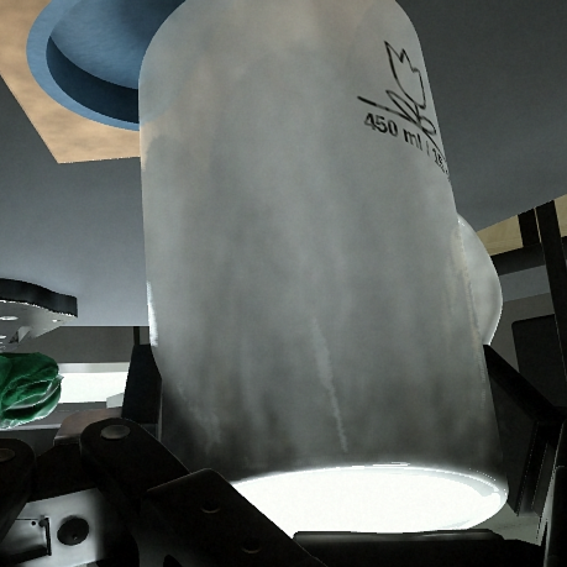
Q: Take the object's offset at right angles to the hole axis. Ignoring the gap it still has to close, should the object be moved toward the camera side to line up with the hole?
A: No
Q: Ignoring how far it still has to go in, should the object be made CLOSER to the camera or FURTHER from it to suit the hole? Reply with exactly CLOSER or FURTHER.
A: FURTHER
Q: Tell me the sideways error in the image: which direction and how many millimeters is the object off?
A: Right, 27.1 mm
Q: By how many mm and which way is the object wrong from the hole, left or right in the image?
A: 27.1 mm right
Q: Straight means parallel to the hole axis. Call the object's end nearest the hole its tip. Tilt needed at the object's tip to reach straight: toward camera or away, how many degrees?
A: Toward, 20°
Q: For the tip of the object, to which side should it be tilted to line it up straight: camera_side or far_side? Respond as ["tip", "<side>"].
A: ["tip", "camera_side"]
